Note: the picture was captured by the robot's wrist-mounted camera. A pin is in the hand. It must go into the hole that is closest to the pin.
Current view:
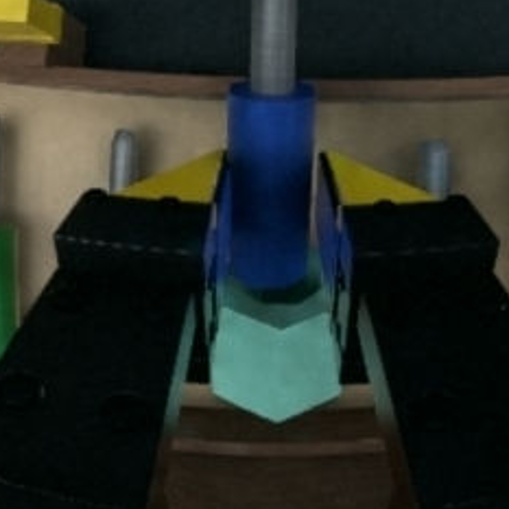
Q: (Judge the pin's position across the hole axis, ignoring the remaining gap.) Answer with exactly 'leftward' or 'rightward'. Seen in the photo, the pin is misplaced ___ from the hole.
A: leftward
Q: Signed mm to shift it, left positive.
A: -2.8 mm
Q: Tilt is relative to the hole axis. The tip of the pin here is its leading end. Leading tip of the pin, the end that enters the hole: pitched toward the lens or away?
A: Toward the lens
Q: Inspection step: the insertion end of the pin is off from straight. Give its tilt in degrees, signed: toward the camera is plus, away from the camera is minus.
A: 3°
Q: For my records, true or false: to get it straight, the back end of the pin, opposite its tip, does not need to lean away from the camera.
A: True
